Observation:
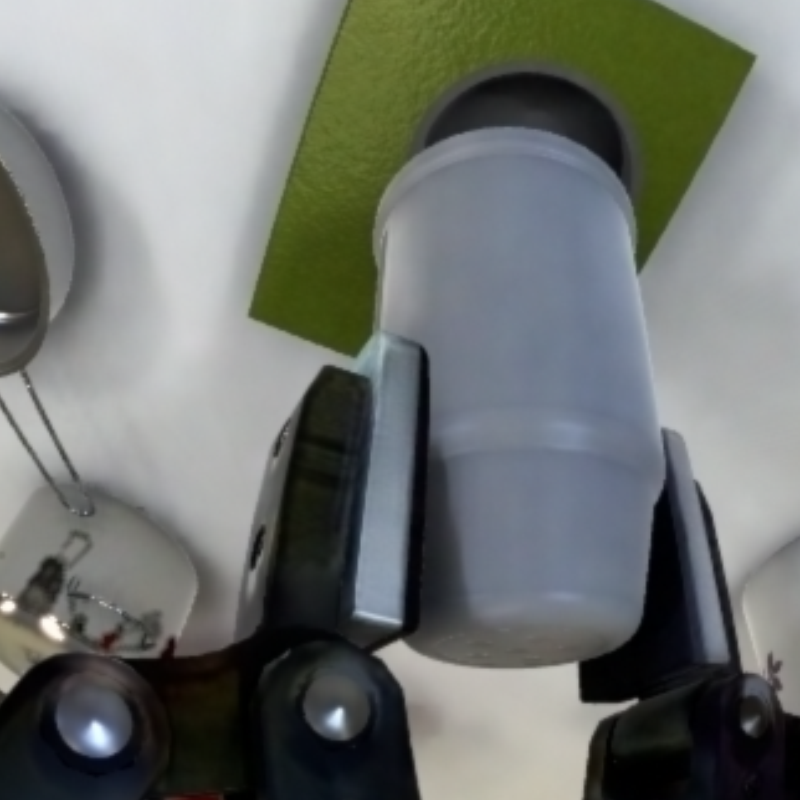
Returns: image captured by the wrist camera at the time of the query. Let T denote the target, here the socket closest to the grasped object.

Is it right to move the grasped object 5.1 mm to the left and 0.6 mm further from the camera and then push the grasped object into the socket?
No. That move goes the wrong way. Tilt the grasped object's tail end 16° nearer to the camera, pivoting on its leading end. Move the grasped object 5.1 mm to the right and 0.6 mm further from the camera. Then slide it straight in.

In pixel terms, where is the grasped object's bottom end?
(504, 234)

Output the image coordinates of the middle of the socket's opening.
(526, 178)

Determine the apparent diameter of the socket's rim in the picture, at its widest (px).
213 px

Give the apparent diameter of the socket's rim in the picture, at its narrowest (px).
200 px

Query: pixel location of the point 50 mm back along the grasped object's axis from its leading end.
(514, 491)

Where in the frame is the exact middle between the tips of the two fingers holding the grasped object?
(505, 412)

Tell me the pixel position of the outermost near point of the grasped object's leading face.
(493, 123)

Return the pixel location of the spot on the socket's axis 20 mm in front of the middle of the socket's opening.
(530, 212)

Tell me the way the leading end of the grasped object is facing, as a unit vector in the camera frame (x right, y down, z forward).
[0.01, -0.66, 0.75]

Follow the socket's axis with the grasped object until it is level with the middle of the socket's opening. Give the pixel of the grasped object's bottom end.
(502, 177)

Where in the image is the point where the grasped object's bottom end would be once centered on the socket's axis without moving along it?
(533, 235)

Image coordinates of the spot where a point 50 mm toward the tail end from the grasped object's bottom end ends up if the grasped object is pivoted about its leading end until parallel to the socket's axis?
(509, 418)
